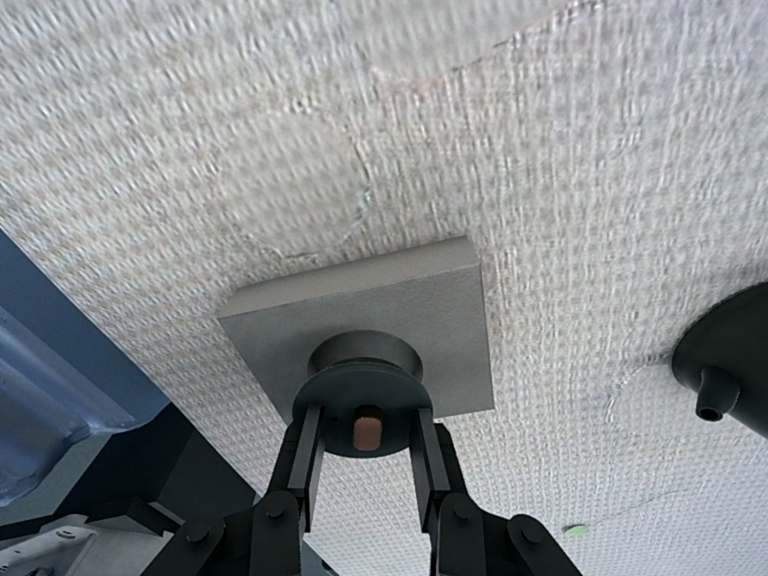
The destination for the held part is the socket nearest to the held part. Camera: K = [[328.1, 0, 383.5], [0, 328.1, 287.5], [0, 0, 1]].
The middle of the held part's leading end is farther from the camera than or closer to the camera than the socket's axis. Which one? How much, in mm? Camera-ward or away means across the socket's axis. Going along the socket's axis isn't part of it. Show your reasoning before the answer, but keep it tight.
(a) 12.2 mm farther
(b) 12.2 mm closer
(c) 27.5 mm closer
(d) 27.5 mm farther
Leading end at (363, 395), socket at (365, 374)
Gap along the axis ≈ 24.0 mm
Pushed straight in, it lands at (365, 358)
Its miss has a component of 16.3 px closer to the camera
Scale that way ≈ 1.34 px/mm
Offset = 16.3 / 1.34 = 12.2 mm
Answer: b

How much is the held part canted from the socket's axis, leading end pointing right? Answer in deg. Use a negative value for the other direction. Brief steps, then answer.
Leading end at (363, 395)
10 mm back along its center line: (363, 413)
If it were straight, that would be at (362, 414)
The difference has a component of 0.3 px right
At about 2.29 px/mm, that's 0.3 / 2.29 = 0.1 mm
Its back end leans asin(0.1 / 10) = 1° that way, so its leading end points left
Answer: -1

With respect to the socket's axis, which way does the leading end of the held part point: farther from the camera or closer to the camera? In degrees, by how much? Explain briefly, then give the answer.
If it were straight, the held part would be seen about 51° from end-on
It's seen about 50° from end-on
Its back end leans 51 - 50 = 1° closer to the camera, so its leading end points farther from the camera
Answer: Farther, 1°
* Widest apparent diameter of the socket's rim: 116 px
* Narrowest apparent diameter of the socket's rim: 82 px
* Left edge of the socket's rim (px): (307, 372)
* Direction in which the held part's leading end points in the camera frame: [-0.03, -0.53, 0.85]
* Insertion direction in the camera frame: [-0.01, -0.54, 0.84]
